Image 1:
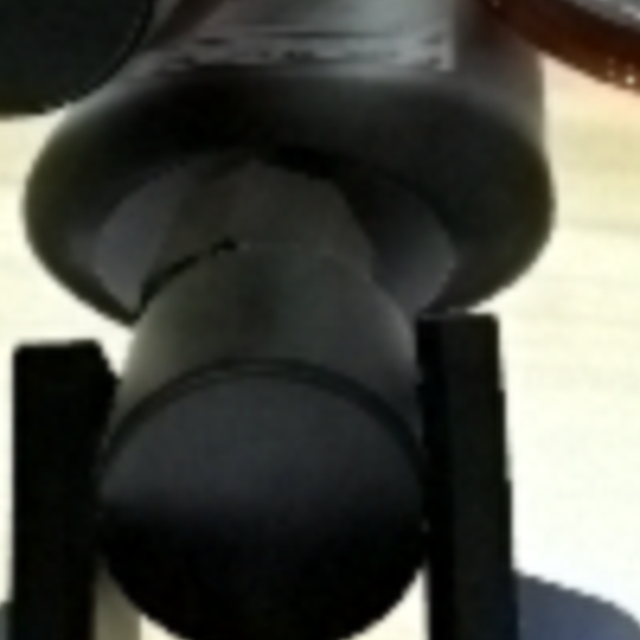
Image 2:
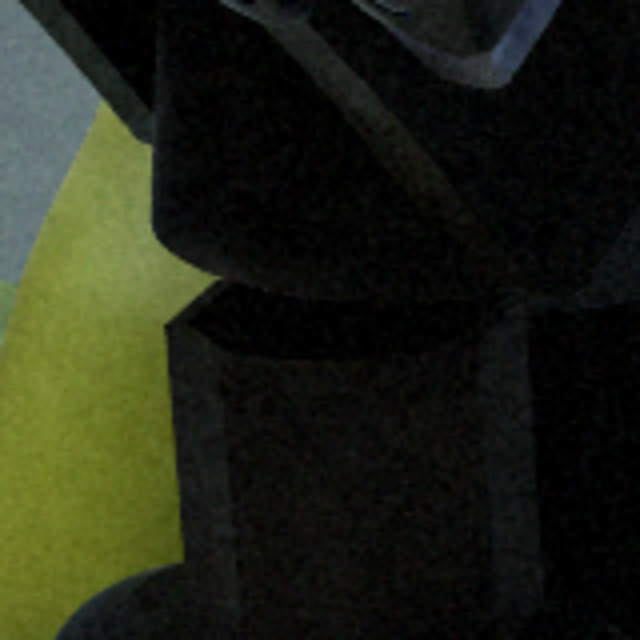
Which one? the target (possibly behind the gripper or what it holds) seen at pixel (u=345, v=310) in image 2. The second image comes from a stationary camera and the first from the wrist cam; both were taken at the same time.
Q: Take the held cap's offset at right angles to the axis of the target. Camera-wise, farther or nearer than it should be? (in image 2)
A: Nearer
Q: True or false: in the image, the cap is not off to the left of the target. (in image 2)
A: True
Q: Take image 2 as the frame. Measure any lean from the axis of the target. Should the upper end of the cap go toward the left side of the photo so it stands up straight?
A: Yes
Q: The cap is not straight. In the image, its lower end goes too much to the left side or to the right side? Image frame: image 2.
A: left
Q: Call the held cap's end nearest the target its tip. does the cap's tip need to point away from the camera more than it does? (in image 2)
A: no
